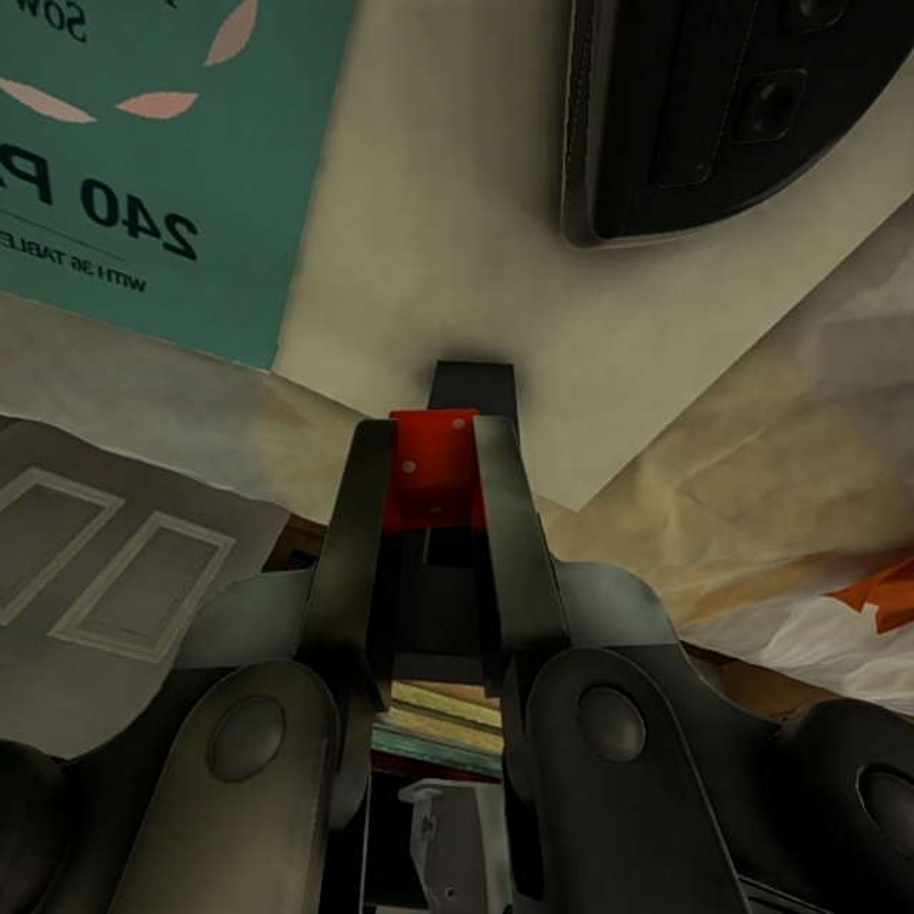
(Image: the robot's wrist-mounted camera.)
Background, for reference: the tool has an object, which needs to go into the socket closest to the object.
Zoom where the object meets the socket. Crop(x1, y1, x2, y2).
crop(300, 360, 620, 680)
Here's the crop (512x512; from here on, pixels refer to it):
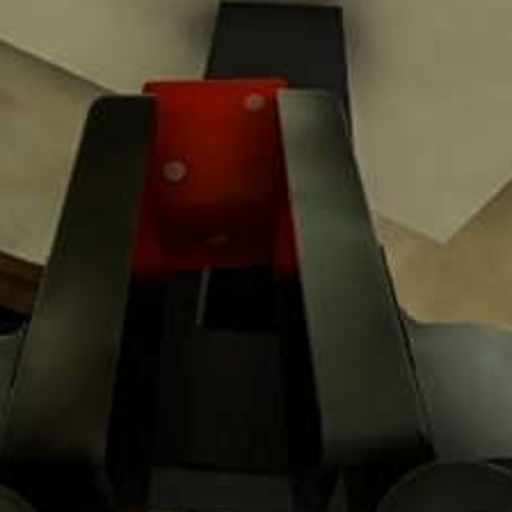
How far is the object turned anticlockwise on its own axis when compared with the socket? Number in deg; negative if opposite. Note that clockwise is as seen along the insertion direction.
7
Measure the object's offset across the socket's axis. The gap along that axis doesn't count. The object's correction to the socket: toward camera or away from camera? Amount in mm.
Away from camera, 4 mm.
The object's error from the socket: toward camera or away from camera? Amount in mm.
Toward camera, 4 mm.
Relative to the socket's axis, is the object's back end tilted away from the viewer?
No
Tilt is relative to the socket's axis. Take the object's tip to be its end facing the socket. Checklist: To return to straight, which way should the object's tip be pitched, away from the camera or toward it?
The tip should be pitched 14° toward the camera.
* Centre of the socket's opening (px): (262, 278)
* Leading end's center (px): (217, 210)
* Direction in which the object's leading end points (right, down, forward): [-0.03, 0.55, 0.83]
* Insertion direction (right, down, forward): [-0.02, 0.74, 0.67]
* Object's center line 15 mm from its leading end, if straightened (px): (215, 115)
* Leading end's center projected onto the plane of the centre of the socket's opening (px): (220, 298)
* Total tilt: 14°
